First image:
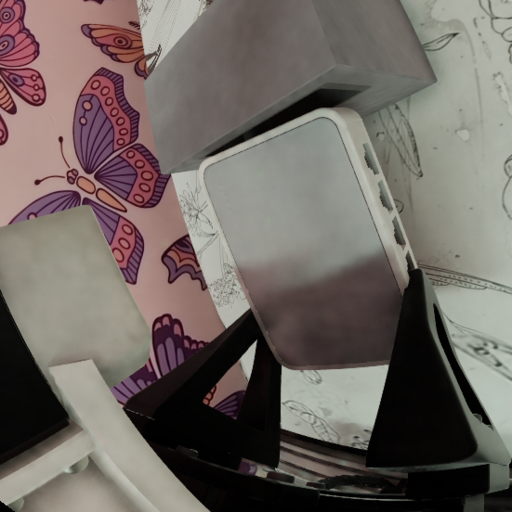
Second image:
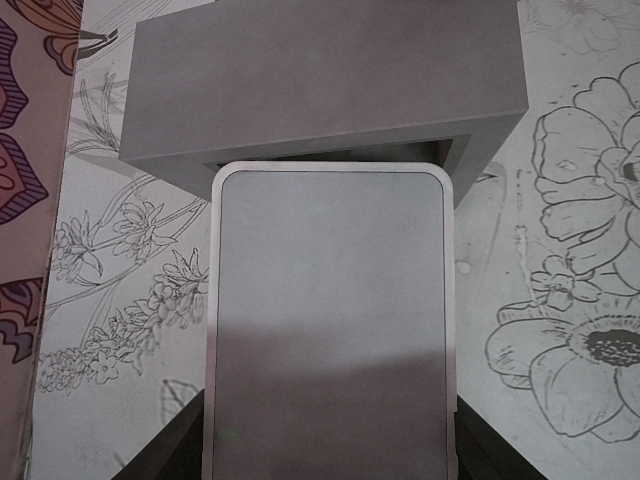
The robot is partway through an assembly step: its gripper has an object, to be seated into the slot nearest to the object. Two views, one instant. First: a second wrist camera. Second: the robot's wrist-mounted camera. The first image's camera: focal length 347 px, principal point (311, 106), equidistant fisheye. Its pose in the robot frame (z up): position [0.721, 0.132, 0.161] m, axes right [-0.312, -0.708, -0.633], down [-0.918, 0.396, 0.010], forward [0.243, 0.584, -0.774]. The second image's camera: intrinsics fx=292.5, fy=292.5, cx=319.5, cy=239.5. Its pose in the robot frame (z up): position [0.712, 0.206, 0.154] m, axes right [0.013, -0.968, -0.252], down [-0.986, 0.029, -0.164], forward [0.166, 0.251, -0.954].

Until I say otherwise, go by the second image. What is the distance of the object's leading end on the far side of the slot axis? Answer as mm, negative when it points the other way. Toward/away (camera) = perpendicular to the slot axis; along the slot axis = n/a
-5.6

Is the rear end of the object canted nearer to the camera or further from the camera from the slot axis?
Further

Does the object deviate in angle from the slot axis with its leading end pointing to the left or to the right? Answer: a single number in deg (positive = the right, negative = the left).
0

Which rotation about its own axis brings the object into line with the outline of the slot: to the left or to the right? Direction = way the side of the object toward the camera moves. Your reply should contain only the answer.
Left

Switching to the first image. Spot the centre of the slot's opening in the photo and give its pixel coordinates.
(275, 127)

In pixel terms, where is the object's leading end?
(269, 134)

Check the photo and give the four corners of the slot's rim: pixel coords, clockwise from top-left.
(204, 156), (319, 88), (363, 90), (248, 151)

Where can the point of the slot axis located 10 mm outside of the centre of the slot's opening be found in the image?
(283, 150)

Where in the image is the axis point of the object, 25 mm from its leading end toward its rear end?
(292, 195)

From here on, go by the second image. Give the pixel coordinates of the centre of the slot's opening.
(331, 170)

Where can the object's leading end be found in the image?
(331, 172)

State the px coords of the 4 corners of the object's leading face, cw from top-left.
(223, 159), (441, 161), (416, 182), (244, 181)

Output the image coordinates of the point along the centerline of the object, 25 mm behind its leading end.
(330, 252)

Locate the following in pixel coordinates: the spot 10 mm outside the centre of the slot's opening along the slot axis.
(331, 199)

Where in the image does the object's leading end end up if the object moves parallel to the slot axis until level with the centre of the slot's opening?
(331, 163)

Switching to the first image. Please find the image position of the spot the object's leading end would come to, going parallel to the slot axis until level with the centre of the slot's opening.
(267, 127)

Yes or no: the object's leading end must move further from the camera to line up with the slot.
Yes

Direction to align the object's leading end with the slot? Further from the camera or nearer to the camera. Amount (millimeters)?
Further, 4.7 mm
